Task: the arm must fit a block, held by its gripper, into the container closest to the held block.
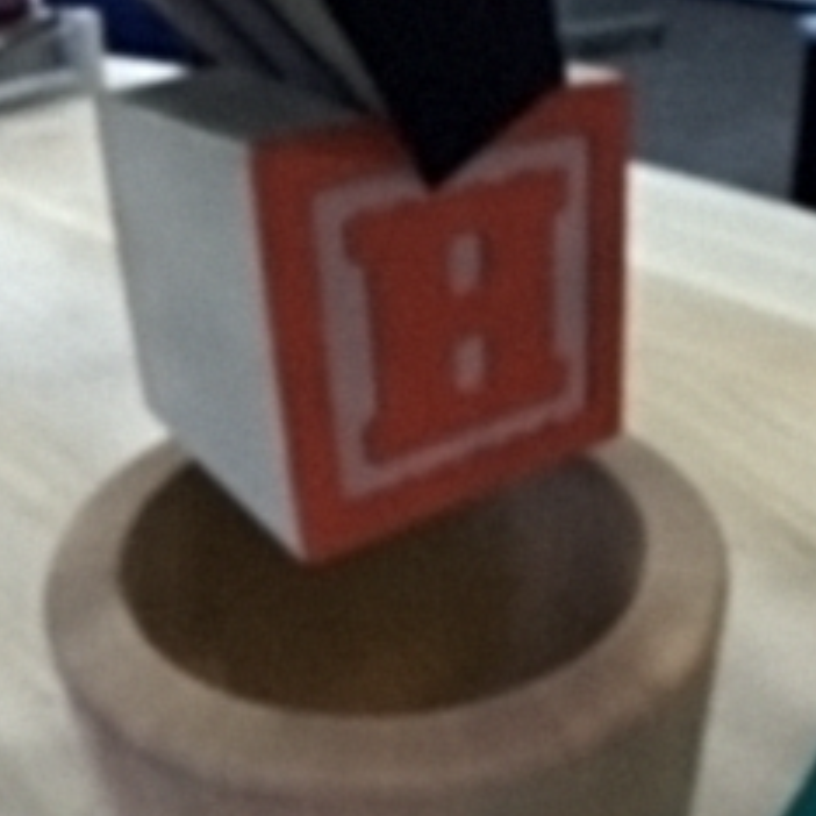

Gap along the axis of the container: 8 mm
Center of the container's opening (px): (382,529)
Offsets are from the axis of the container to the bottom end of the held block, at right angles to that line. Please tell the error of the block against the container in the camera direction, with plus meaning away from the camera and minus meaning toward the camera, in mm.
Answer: +4 mm
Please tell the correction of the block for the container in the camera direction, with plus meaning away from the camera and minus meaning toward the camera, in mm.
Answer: -4 mm
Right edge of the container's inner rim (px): (641,512)
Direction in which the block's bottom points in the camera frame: [0.02, 0.83, 0.56]
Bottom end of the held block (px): (372,422)
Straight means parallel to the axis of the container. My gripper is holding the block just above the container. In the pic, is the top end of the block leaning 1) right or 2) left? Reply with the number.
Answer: 2
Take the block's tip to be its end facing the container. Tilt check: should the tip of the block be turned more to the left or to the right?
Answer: left
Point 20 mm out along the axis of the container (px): (369,308)
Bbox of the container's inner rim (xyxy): [120, 405, 646, 713]
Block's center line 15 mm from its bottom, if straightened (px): (363,252)
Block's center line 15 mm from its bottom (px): (356,252)
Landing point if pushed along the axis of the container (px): (377,503)
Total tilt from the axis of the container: 2°
